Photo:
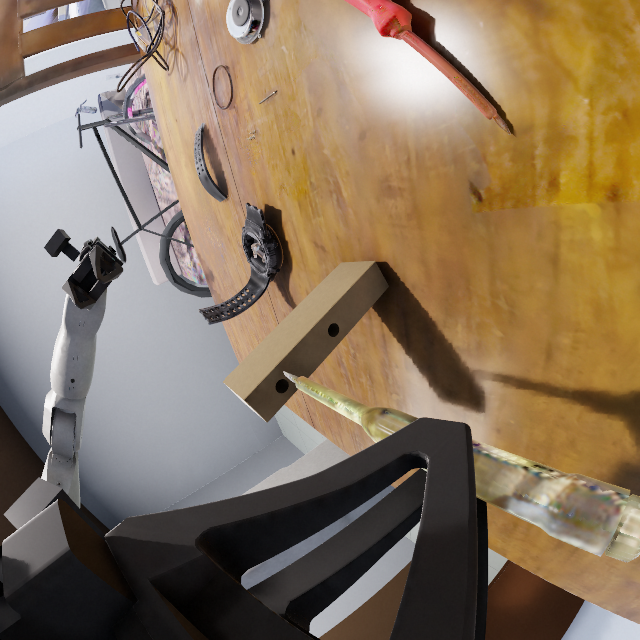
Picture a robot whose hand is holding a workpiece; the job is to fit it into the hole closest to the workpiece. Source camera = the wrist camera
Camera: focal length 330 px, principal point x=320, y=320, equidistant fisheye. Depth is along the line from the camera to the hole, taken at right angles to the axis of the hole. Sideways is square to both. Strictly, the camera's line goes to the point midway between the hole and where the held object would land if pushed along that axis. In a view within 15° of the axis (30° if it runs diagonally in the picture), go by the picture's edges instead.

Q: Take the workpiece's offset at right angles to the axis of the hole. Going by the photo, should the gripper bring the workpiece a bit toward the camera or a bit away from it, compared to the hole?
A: A bit away from the camera, 4.2 mm.
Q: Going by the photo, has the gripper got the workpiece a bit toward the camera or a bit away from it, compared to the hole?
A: A bit toward the camera, 4.2 mm.
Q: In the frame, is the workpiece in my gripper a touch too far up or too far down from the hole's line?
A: up
